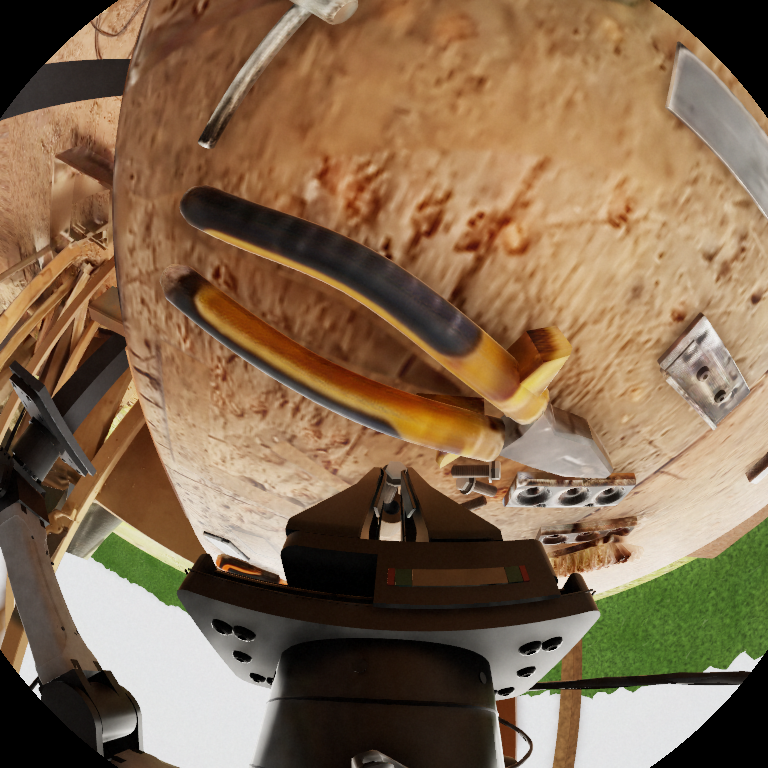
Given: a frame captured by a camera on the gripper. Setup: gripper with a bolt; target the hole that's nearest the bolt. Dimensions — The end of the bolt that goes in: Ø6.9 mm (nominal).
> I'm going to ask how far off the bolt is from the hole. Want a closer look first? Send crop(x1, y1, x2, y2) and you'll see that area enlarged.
crop(340, 450, 440, 550)
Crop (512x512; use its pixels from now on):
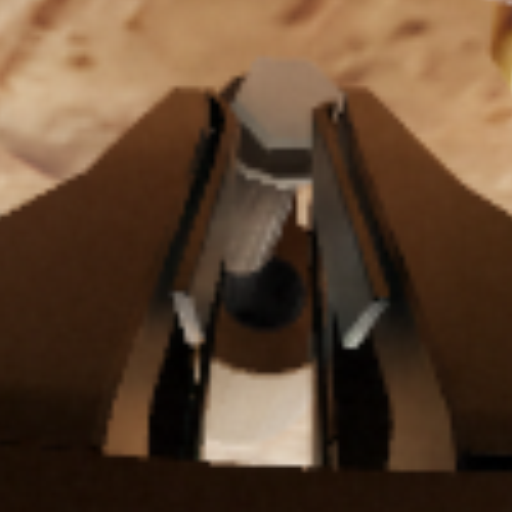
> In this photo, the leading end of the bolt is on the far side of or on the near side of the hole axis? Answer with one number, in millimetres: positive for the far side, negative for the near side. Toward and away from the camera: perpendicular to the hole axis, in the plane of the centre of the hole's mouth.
2.1
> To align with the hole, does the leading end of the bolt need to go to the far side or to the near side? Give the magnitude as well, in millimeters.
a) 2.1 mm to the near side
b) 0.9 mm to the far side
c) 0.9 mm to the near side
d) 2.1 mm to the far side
a
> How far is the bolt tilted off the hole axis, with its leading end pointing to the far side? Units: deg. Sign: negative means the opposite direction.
-8
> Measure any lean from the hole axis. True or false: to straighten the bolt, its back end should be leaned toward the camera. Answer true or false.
true
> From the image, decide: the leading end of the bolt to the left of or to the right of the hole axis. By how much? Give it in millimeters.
4.0 mm left
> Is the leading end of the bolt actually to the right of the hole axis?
No
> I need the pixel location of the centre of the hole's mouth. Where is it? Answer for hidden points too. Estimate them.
x=262, y=291
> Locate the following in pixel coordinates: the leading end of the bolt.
x=237, y=249
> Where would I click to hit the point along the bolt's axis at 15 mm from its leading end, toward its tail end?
x=267, y=165
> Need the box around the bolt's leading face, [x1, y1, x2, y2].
[205, 222, 269, 276]
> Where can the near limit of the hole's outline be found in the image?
x=250, y=326
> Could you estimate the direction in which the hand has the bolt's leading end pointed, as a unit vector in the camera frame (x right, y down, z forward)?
[-0.19, 0.80, 0.57]
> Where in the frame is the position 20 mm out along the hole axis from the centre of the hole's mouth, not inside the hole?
x=296, y=204
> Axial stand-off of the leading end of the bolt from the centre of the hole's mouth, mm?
3.3 mm
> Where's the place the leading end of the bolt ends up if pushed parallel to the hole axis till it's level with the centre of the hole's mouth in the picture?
x=232, y=262
